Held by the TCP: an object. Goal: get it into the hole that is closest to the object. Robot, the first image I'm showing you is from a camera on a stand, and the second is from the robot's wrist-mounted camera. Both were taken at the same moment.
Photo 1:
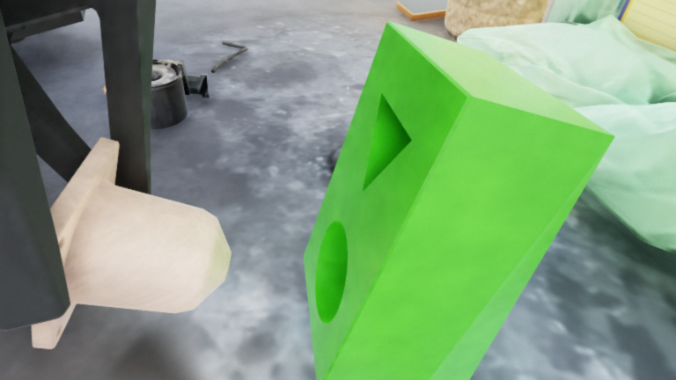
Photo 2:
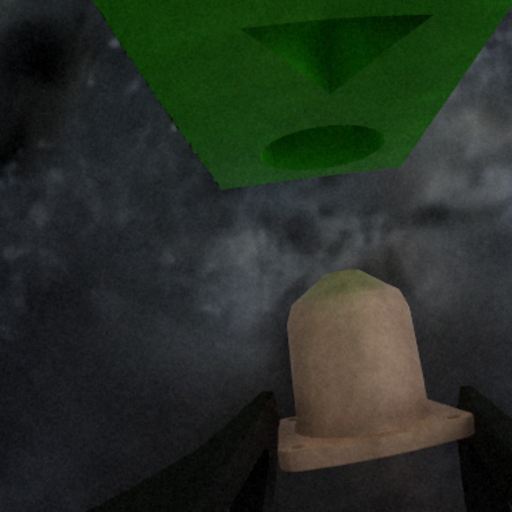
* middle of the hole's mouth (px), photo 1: (329, 270)
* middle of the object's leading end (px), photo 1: (227, 266)
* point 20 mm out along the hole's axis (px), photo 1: (268, 263)
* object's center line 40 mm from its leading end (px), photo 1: (77, 238)
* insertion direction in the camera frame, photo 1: [0.94, 0.17, 0.29]
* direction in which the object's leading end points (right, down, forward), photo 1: [0.91, 0.25, 0.33]
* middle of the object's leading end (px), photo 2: (341, 273)
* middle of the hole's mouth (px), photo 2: (323, 150)
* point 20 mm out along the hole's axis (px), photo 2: (334, 225)
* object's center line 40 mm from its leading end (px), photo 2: (364, 429)
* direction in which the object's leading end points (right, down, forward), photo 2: [-0.14, -0.95, 0.27]
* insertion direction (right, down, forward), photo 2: [-0.15, -0.97, 0.18]
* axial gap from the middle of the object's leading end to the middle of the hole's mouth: 32.0 mm
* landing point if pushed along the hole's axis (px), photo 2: (324, 153)
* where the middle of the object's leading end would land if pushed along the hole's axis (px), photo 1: (327, 277)
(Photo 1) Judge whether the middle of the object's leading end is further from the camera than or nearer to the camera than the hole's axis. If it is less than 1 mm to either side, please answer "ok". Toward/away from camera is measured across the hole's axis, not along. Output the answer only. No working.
further
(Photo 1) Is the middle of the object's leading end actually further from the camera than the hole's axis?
yes
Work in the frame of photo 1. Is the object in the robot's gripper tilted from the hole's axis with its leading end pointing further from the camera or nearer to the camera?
further
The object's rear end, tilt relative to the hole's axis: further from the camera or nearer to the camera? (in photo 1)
nearer
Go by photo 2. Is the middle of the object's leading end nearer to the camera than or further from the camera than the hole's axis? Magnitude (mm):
further, 2.8 mm
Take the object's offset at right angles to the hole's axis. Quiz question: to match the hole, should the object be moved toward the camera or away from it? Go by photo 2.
Toward it
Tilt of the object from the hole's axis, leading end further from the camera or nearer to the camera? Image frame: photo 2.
further
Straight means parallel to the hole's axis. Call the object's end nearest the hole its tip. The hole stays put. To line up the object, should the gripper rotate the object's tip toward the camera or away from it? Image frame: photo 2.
Rotate the tip 6° toward the camera.
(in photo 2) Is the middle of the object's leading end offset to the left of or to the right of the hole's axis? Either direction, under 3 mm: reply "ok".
ok
